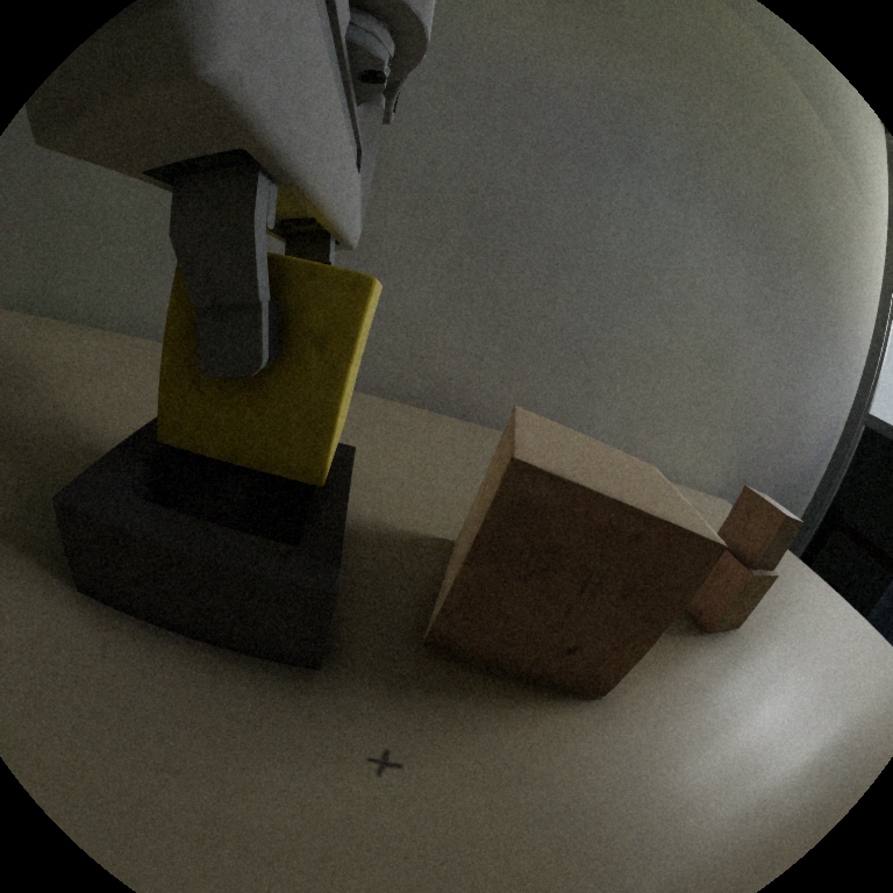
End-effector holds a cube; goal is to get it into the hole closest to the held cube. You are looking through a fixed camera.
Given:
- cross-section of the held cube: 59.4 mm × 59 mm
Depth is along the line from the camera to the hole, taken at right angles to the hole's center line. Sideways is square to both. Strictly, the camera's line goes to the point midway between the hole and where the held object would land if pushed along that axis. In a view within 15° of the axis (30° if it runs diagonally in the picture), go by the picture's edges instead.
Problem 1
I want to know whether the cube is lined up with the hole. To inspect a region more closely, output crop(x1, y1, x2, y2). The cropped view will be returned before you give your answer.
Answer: crop(50, 260, 460, 670)
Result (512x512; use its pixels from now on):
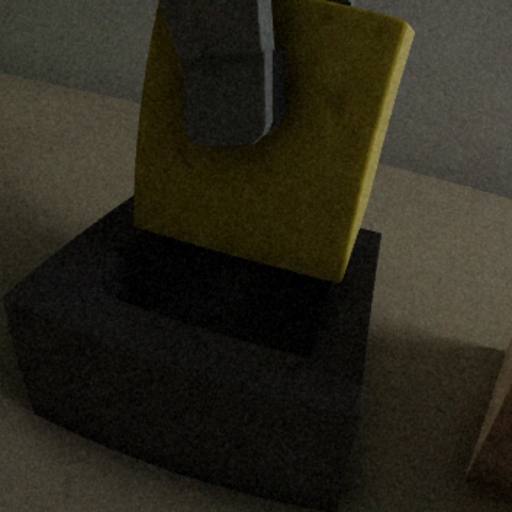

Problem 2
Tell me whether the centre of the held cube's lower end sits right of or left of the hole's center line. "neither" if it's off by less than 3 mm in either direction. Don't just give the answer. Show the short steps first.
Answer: Leading end at [264, 214], hole at [227, 262]
Gap along the axis ≈ 9.5 mm
Pushed straight in, it lands at [260, 242]
Its miss has a component of 30.3 px right
Scale that way ≈ 3.24 px/mm
Offset = 30.3 / 3.24 = 9.4 mm
=> Right

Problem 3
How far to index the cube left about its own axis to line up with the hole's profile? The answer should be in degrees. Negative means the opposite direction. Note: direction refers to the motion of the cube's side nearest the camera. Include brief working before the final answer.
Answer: Across its leading end, its midline runs from [180, 192] to [356, 238]
Matched to the hole, that would run from [179, 192] to [356, 237]
So it's rolled about 1° left
=> -1

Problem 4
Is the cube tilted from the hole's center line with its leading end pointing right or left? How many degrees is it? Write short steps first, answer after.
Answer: Leading end at [264, 214]
50 mm back along its center line: [296, 48]
If it were straight, that would be at [300, 49]
The difference has a component of 3.7 px left
At about 3.52 px/mm, that's 3.7 / 3.52 = 1.1 mm
Its tail end leans asin(1.1 / 50) = 1° that way, so its leading end points right
=> 1 deg right

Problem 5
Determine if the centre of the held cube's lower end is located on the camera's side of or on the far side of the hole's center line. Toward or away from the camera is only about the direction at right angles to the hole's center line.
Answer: Far side

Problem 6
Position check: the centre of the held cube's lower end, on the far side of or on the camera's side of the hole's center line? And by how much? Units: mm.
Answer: 14.9 mm to the far side

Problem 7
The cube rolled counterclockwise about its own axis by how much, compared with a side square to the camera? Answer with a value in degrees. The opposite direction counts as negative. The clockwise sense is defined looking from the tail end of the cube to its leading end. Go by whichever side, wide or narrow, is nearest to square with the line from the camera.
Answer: -15
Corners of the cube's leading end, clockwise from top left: [132, 227], [216, 167], [367, 205], [341, 285]
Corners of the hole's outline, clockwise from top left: [80, 285], [179, 199], [342, 244], [309, 357]
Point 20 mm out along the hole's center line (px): [234, 196]
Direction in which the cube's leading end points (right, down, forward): [-0.31, 0.89, 0.33]
